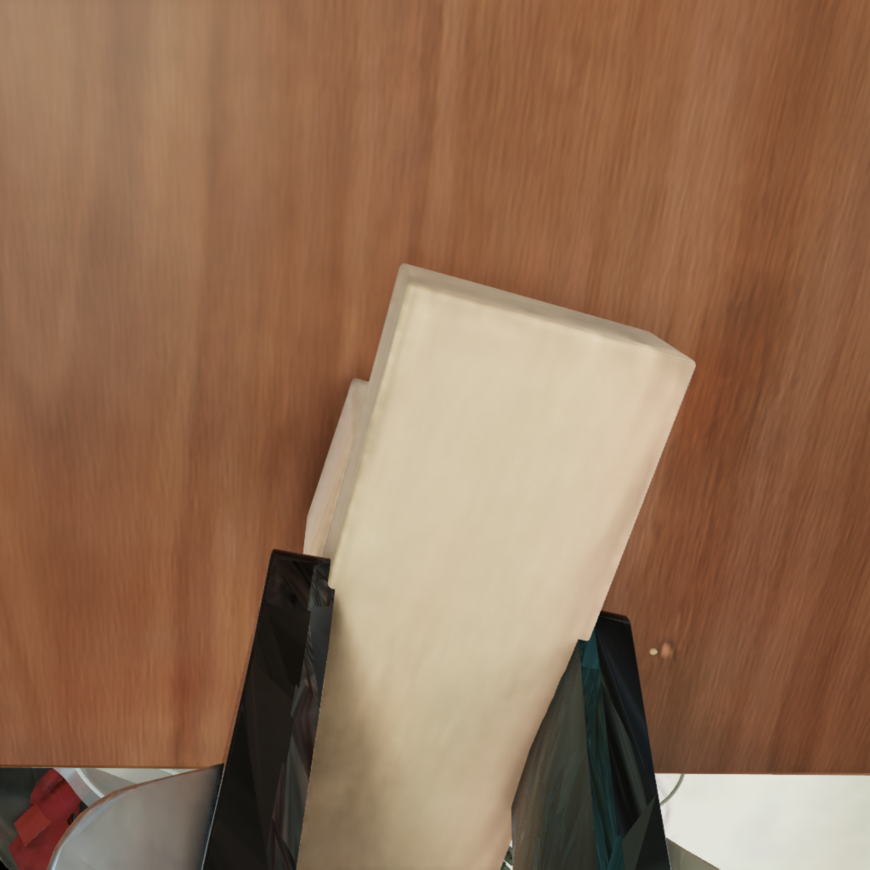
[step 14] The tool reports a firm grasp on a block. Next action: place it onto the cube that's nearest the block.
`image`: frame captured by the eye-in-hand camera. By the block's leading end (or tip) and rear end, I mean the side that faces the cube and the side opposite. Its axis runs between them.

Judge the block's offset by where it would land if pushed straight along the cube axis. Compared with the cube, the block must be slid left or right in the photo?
Right
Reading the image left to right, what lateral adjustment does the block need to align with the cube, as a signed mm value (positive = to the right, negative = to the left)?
+0.6 mm
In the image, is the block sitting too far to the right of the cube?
No
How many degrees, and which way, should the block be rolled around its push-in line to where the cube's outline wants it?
3° clockwise.
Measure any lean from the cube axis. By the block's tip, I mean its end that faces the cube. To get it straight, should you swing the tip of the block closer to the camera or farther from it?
closer
